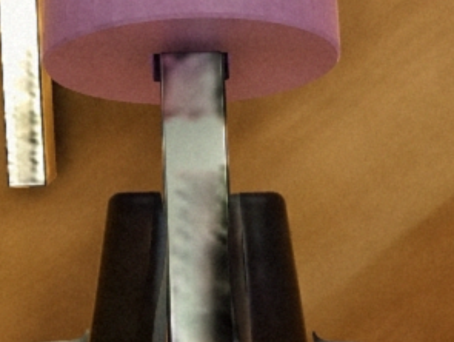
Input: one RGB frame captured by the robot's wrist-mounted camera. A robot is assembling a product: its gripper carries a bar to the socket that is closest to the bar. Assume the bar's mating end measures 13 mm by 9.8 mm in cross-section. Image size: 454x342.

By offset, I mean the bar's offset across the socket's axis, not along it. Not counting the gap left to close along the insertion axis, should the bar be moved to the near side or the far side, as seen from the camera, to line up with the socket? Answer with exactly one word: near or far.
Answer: far

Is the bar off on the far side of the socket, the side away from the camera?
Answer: No

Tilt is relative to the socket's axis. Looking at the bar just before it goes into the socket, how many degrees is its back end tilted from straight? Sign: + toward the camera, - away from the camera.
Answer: +2.0°
